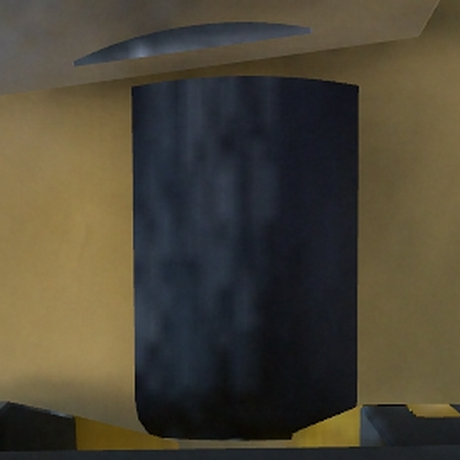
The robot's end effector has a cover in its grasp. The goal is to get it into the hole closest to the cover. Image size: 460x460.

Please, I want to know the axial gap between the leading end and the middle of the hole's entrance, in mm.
5.6 mm
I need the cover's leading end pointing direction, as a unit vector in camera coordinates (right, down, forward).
[0.00, -1.00, -0.05]
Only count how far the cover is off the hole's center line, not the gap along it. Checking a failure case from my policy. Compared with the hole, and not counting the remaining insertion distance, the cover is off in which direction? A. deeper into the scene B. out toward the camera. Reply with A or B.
A
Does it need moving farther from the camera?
No.
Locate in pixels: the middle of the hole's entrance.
[191, 38]
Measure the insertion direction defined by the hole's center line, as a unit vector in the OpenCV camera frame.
[-0.14, -0.99, 0.09]
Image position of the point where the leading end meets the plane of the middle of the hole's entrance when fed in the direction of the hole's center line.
[240, 48]
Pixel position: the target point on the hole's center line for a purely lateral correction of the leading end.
[196, 73]
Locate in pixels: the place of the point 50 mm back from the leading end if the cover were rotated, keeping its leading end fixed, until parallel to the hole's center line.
[292, 400]
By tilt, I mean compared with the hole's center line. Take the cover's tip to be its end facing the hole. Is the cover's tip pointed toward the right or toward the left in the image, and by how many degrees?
Toward the right, 8°
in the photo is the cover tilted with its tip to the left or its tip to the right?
right
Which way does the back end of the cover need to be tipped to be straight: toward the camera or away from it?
The back end needs to be tipped toward the camera.
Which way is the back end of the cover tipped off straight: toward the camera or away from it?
The back end is tipped away from the camera.
